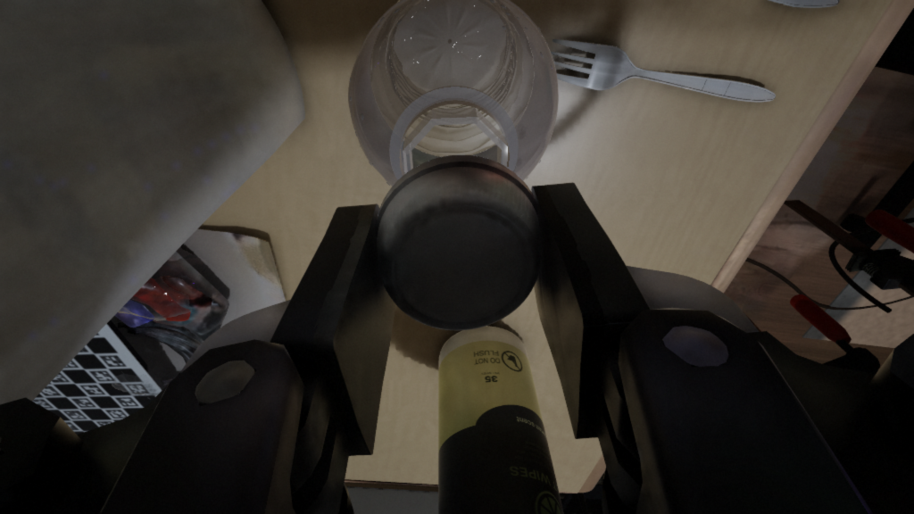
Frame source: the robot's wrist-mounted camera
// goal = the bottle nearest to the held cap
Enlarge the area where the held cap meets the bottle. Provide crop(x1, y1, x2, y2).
crop(300, 40, 630, 370)
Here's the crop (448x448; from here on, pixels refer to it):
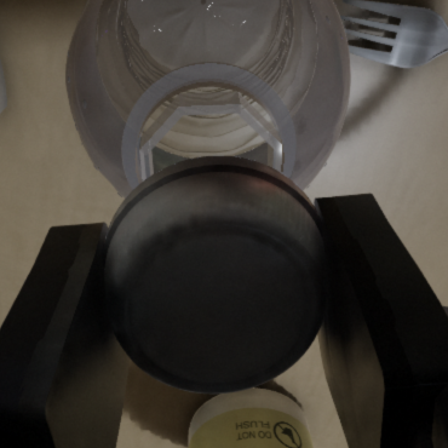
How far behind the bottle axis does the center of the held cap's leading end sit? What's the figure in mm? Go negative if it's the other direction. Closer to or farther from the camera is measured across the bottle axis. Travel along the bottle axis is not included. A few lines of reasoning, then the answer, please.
Leading end at (215, 265), bottle at (211, 175)
Gap along the axis ≈ 24.4 mm
Pushed straight on, it lands at (210, 188)
Its miss has a component of 13.1 px away from the viewer
Scale that way ≈ 5.63 px/mm
Offset = 13.1 / 5.63 = 2.3 mm
So: 2.3
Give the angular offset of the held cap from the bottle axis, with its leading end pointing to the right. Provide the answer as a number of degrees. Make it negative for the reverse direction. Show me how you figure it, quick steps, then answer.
Leading end at (215, 265)
10 mm back along its center line: (218, 307)
If it were straight, that would be at (217, 309)
The difference has a component of 0.7 px to the right
At about 8.48 px/mm, that's 0.7 / 8.48 = 0.1 mm
Its back end leans asin(0.1 / 10) = 1° that way, so its leading end points to the left
So: -1
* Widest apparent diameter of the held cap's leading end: 224 px
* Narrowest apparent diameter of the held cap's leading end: 197 px
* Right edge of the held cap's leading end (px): (328, 257)
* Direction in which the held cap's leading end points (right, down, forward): [-0.04, -0.54, 0.84]
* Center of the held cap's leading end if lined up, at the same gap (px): (216, 250)
